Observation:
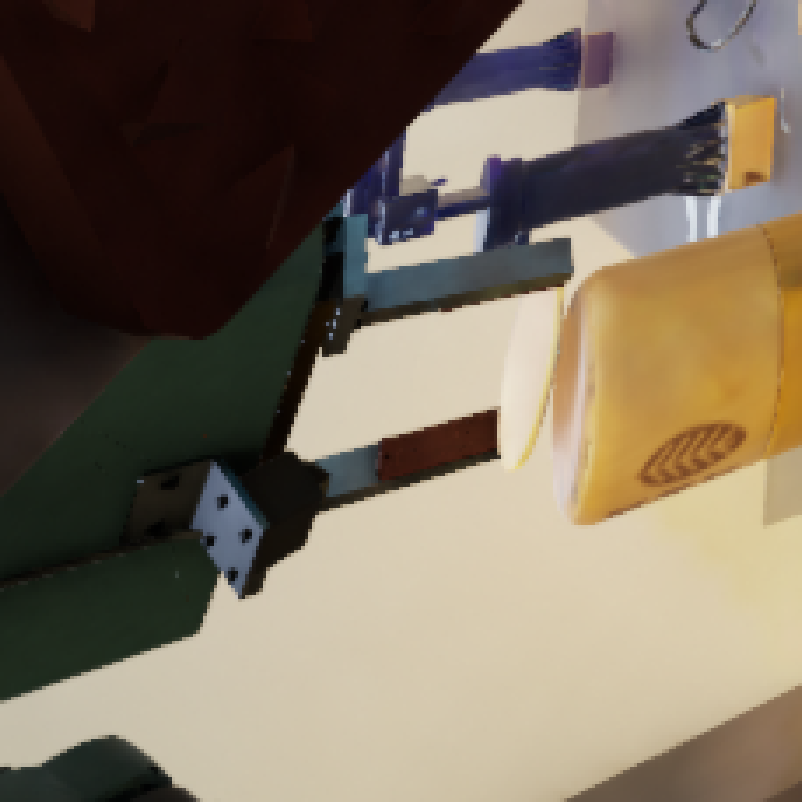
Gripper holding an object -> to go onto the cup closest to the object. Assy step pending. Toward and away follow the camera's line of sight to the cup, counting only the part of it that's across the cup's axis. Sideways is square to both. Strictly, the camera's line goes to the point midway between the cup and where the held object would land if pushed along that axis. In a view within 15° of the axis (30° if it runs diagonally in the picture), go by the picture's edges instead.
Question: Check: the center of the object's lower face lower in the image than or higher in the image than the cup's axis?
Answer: Higher
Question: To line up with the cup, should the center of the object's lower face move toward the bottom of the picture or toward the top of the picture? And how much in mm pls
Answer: Down, 18.9 mm
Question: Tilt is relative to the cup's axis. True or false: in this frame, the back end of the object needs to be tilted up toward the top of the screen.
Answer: False
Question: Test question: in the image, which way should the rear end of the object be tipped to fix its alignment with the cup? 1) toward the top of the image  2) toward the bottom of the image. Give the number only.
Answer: 2
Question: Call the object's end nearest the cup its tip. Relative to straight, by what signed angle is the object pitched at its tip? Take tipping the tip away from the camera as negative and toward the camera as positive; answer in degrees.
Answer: -4.0°
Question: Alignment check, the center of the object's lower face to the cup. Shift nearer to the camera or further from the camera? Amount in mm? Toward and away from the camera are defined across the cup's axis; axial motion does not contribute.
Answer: Can't tell exactly from this view: probably between 41.0 mm nearer and 11.0 mm nearer. A closer look or another angle would help.
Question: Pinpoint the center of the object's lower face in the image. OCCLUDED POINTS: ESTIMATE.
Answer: [535, 355]
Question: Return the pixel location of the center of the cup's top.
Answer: [567, 401]
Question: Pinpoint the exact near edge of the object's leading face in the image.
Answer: [559, 347]
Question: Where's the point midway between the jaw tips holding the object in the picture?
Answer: [535, 346]
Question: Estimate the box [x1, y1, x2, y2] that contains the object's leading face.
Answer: [507, 249, 564, 468]
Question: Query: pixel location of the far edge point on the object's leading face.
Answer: [513, 362]
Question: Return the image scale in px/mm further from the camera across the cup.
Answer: 0.5
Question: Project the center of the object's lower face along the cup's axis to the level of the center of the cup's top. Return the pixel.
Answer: [562, 347]
